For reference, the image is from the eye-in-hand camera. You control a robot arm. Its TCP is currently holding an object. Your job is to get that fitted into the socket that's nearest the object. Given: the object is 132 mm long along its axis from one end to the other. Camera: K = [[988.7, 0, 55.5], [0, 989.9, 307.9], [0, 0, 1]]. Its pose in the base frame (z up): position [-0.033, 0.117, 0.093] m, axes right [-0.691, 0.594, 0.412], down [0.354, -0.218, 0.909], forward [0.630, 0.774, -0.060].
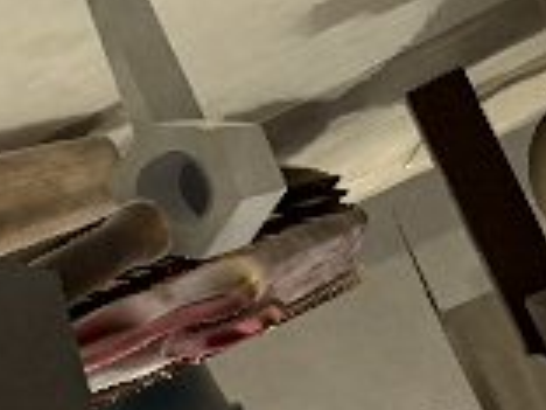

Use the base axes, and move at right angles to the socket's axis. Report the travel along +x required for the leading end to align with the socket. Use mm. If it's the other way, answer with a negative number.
-4.4
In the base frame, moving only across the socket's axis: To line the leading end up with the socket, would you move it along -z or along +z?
-z
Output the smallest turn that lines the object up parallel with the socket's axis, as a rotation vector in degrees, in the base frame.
[7, -1, 0]
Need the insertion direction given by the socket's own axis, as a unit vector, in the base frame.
[0.10, 1.00, 0.00]
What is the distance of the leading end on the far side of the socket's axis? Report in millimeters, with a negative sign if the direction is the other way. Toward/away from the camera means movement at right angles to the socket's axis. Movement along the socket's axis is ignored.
3.2
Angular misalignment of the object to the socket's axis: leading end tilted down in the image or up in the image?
up
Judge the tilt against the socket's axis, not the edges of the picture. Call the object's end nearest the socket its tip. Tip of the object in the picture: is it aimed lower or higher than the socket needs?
higher
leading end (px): (143, 230)
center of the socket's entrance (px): (172, 191)
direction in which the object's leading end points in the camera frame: [0.47, -0.30, 0.83]
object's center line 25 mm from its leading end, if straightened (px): (68, 250)
